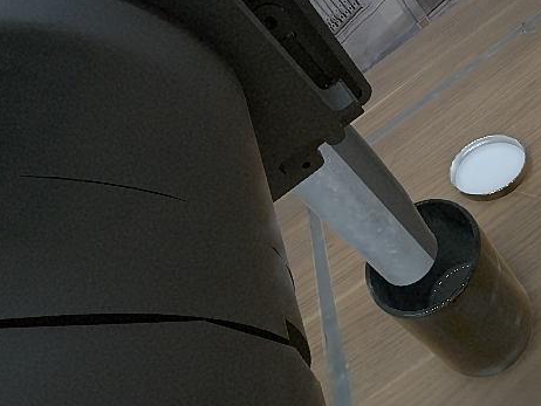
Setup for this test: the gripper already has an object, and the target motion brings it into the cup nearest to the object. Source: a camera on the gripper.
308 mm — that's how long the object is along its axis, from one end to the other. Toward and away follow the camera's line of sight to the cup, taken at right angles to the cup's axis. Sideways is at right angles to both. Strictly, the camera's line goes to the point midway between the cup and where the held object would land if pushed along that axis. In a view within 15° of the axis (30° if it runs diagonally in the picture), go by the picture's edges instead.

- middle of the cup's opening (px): (417, 250)
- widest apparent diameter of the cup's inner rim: 121 px
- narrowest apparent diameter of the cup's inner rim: 94 px
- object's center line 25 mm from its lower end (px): (390, 235)
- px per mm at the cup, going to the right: 1.4
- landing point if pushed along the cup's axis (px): (410, 257)
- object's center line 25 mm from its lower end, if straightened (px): (390, 235)
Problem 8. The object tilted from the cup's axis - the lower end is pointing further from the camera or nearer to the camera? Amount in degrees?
0°
